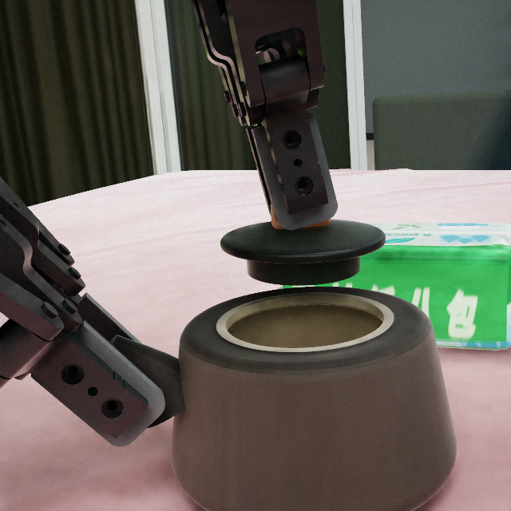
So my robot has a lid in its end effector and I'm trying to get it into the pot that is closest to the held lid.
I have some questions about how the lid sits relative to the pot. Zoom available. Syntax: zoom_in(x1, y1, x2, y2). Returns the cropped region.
zoom_in(150, 160, 410, 420)
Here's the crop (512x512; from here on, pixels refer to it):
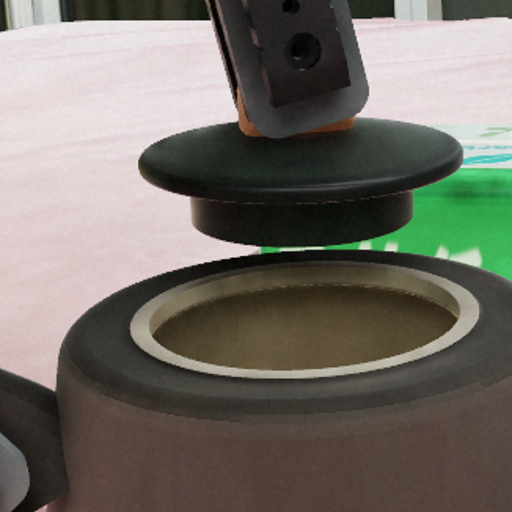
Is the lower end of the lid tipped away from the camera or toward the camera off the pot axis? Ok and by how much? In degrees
0 degrees
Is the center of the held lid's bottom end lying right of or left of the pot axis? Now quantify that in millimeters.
0.9 mm right
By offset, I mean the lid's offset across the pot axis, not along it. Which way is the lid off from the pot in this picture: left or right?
right
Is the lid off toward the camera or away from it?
away
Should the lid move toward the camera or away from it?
toward
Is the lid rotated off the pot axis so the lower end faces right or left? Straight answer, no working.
left
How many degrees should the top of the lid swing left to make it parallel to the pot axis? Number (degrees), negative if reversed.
2
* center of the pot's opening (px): [302, 312]
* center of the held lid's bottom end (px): [301, 216]
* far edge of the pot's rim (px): [300, 266]
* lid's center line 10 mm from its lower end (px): [299, 165]
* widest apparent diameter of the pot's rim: 312 px
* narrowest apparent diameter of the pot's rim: 103 px
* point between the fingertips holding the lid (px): [294, 79]
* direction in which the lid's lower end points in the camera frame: [0.05, 0.97, 0.24]
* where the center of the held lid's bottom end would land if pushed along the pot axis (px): [304, 267]
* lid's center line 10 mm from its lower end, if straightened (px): [298, 165]
